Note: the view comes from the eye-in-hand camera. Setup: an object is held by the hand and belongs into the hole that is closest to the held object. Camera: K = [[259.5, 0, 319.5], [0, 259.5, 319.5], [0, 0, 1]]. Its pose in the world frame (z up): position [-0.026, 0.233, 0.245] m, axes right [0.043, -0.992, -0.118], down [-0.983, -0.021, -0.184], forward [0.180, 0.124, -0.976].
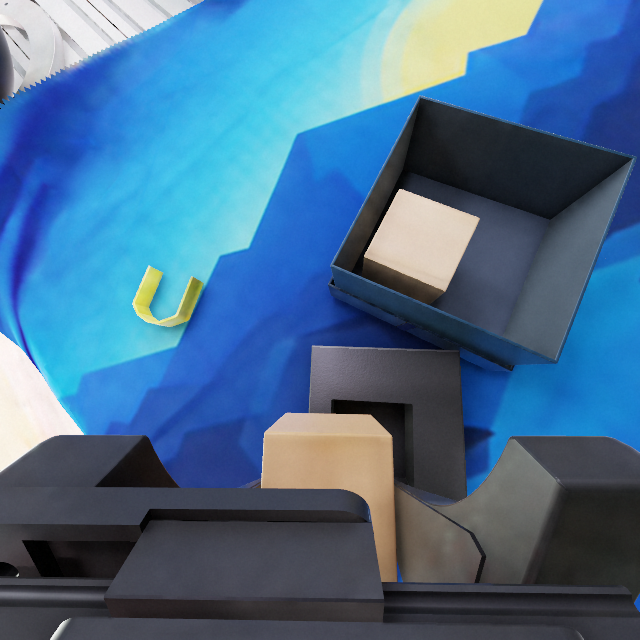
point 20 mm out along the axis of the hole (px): [373, 453]
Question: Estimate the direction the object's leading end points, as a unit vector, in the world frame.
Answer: [-0.02, 0.08, -1.00]
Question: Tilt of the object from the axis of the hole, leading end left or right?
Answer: left
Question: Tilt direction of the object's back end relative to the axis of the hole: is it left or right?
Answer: right
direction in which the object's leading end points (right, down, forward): [0.03, 0.20, 0.98]
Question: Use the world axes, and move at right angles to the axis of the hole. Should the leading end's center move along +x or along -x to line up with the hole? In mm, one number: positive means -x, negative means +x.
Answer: -5.1
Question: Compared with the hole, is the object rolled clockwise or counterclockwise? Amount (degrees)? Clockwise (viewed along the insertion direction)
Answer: counterclockwise, 2°
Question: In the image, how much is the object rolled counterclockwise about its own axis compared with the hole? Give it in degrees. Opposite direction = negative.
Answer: 2
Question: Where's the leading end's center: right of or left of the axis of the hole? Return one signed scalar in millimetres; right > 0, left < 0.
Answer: -29.9
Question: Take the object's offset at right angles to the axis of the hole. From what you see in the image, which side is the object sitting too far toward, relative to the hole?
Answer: The left
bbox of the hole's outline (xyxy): [328, 399, 414, 495]
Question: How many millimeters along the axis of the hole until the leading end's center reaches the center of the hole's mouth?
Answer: Hard to tell at this size: roughly 13 to 36 mm. A closer look would settle it.
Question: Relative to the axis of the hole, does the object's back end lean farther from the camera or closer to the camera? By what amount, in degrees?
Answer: closer, 1°
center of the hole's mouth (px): [370, 445]
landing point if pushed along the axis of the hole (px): [330, 449]
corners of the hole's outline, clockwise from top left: [331, 399], [412, 403], [414, 495], [328, 487]
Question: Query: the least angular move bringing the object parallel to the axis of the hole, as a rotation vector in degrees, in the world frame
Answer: [-5, -1, 0]
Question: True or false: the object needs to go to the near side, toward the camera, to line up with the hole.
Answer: True
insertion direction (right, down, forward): [0.12, 0.18, 0.98]
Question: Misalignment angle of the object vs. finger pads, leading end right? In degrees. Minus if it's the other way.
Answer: 1
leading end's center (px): [327, 461]
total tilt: 5°
